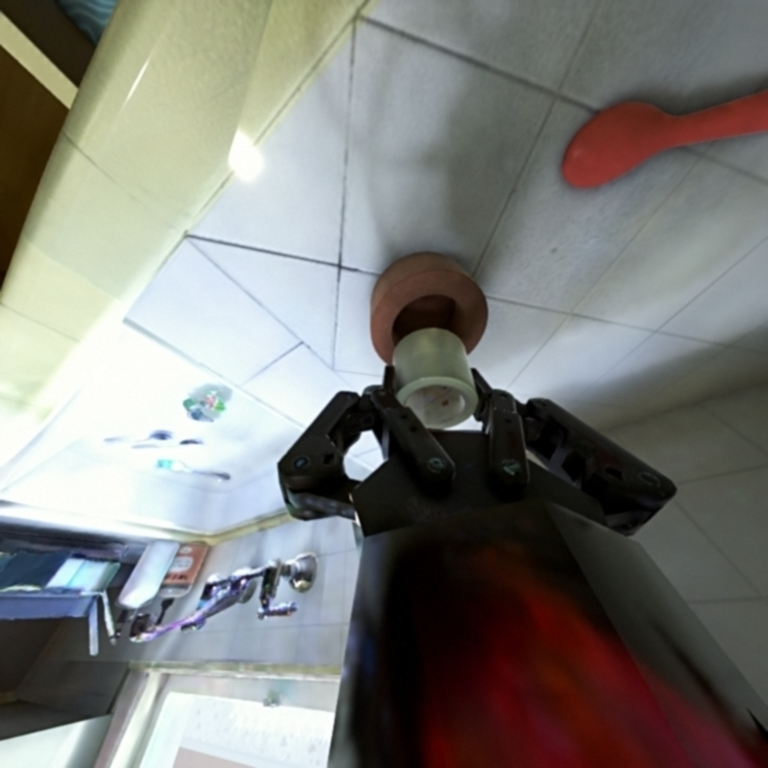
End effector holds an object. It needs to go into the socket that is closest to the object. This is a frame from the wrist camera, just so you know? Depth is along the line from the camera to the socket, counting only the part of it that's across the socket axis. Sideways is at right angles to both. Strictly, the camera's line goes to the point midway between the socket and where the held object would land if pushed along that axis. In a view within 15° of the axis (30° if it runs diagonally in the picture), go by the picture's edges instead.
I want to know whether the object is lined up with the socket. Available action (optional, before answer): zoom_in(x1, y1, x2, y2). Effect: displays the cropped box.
zoom_in(320, 260, 520, 460)
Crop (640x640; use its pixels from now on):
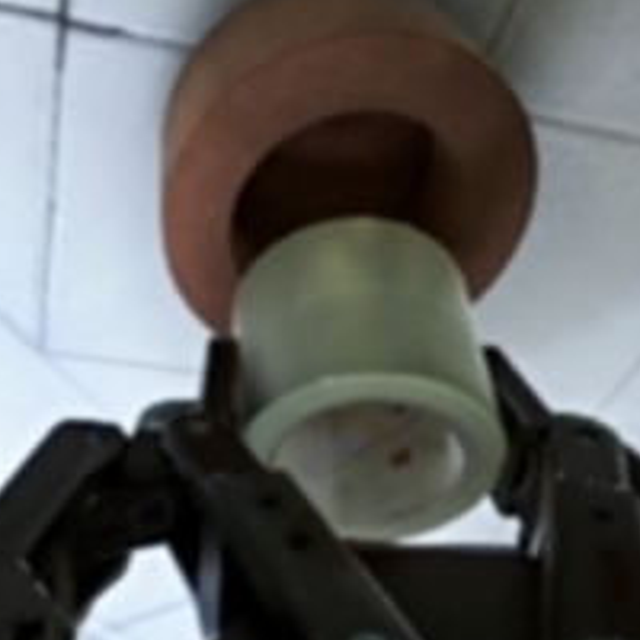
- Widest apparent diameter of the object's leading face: 233 px
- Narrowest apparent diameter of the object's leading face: 173 px
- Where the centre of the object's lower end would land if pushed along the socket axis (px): (338, 292)

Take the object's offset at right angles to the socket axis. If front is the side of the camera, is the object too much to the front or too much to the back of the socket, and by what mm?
Too much to the back, 17.1 mm.

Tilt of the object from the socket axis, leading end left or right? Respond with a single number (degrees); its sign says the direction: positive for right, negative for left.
7

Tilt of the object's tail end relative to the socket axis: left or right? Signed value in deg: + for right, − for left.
-7
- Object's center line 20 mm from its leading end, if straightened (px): (363, 370)

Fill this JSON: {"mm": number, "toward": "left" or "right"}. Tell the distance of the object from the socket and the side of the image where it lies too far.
{"mm": 6.8, "toward": "left"}

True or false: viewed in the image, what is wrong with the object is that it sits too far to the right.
False
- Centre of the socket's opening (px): (347, 229)
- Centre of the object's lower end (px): (346, 316)
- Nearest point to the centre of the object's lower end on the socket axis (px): (355, 252)
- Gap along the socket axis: 10.1 mm
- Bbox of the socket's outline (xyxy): [228, 110, 467, 323]
